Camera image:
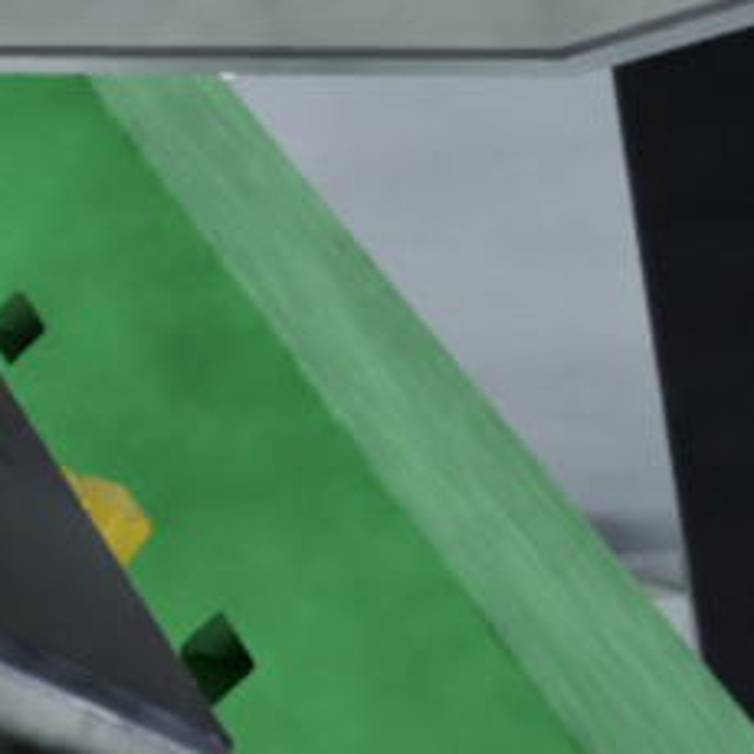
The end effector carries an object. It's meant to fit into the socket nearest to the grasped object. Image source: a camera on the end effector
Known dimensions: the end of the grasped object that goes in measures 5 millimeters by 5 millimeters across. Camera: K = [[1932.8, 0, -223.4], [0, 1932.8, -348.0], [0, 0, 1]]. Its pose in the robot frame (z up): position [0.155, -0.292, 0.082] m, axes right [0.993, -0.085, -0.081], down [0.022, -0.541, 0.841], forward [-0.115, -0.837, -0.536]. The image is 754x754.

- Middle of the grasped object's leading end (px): (122, 529)
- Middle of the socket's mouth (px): (216, 658)
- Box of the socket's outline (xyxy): [176, 608, 256, 709]
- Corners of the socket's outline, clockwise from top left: (176, 650), (220, 608), (256, 666), (211, 709)
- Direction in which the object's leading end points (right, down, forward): [0.73, 0.44, 0.52]
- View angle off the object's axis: 40°
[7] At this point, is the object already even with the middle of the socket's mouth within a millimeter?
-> No
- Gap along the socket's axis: 0.0154 m
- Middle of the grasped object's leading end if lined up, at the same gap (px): (121, 633)
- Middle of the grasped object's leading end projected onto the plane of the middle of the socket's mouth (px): (215, 558)
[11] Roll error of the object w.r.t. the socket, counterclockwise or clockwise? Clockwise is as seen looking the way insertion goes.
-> Counterclockwise
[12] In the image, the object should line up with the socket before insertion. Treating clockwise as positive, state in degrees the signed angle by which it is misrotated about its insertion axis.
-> -8°
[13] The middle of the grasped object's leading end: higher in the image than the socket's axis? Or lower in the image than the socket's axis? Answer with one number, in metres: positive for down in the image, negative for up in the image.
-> -0.0078
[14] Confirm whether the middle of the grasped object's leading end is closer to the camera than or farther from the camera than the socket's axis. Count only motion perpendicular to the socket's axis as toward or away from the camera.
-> Farther
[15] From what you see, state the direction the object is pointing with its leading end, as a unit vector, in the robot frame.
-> [0.68, -0.74, 0.04]
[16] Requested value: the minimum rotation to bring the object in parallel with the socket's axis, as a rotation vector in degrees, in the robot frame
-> [2, 1, -7]
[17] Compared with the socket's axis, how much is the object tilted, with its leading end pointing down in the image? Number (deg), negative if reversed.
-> 0
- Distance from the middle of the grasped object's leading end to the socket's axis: 0.0080 m
